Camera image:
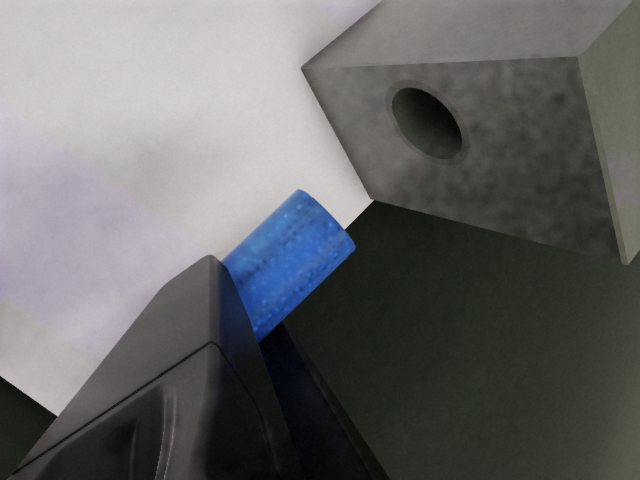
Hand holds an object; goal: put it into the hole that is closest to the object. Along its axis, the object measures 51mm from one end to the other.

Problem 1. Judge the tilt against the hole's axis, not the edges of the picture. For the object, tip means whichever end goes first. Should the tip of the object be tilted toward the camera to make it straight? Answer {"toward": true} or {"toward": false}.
{"toward": false}

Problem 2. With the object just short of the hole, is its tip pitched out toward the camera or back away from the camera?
Out toward the camera

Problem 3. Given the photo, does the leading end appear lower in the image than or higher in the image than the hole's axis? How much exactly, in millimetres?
higher, 0.3 mm

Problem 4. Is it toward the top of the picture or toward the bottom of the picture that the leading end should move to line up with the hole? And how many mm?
down, 0.3 mm
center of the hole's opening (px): (425, 124)
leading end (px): (329, 216)
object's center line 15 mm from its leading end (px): (266, 276)
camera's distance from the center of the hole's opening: 10.5 cm
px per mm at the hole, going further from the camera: 3.1
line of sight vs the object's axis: 83°
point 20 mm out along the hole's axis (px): (356, 191)
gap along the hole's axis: 27.1 mm
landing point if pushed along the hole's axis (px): (424, 123)
